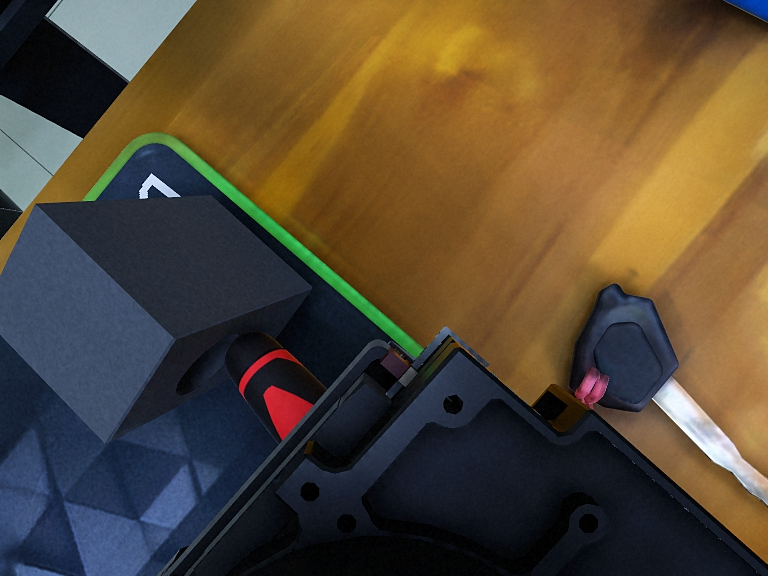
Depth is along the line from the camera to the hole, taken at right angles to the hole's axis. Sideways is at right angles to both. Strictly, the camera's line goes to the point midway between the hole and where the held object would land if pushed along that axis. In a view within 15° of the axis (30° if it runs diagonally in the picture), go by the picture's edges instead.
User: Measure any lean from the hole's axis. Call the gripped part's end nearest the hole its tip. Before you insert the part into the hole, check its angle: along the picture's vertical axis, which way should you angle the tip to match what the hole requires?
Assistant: Down
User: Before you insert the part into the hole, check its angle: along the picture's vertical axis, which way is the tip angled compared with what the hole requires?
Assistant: Up
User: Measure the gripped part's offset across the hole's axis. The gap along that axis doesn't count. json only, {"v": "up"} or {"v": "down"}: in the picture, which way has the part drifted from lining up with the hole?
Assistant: {"v": "up"}
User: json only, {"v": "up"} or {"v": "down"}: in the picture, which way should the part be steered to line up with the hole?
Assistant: {"v": "down"}
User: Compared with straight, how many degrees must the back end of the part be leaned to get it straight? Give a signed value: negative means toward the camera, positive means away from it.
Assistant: +13°
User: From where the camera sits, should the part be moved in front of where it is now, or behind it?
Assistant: in front
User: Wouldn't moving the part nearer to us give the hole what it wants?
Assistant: Yes
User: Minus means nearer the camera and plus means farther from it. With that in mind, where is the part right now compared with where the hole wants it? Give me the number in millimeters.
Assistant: +3.9 mm
